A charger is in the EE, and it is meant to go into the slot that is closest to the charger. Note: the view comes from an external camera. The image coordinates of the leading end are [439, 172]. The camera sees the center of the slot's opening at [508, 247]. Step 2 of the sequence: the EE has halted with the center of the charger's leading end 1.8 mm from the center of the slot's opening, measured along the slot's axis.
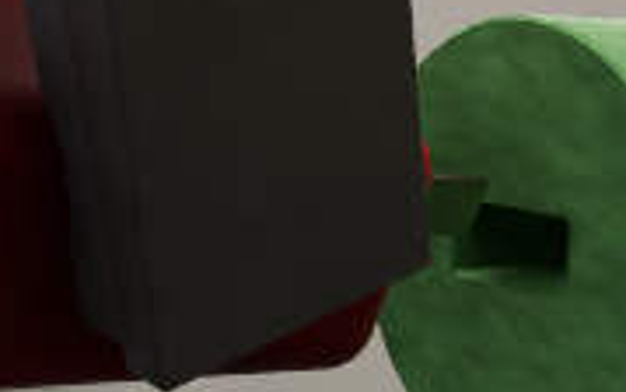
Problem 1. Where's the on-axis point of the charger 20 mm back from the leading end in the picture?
[275, 167]

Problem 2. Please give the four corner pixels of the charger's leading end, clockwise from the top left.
[409, 110], [493, 179], [470, 237], [389, 165]

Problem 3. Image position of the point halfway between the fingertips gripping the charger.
[102, 212]

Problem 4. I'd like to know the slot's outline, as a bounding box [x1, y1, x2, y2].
[451, 196, 569, 302]

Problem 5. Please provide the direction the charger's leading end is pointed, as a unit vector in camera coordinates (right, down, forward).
[0.73, 0.14, 0.67]

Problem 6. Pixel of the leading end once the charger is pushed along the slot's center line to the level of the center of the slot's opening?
[452, 171]

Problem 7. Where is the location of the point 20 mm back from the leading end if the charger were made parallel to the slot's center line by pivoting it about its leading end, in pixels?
[274, 183]

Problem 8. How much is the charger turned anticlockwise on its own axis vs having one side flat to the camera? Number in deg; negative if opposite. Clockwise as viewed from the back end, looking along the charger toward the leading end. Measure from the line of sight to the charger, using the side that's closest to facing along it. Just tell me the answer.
-28

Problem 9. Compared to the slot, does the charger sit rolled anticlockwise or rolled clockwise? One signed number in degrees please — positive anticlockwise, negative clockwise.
-23

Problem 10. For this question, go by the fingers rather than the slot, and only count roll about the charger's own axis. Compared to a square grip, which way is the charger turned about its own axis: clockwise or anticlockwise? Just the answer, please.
clockwise

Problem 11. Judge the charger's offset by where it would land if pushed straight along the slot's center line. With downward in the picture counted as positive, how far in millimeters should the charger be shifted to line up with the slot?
+7.8 mm

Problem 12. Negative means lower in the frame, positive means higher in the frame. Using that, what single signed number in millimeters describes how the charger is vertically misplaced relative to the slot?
+7.8 mm

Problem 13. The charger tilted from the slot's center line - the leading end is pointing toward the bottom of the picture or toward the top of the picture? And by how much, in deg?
4 degrees down

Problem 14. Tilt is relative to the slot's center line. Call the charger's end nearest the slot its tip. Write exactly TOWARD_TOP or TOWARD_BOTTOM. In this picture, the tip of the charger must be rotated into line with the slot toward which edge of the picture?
TOWARD_TOP

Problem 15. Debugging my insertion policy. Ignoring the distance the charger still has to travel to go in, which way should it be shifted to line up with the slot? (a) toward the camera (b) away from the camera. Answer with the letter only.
a

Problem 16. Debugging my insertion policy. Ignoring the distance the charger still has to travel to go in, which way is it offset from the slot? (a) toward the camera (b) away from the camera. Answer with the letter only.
b
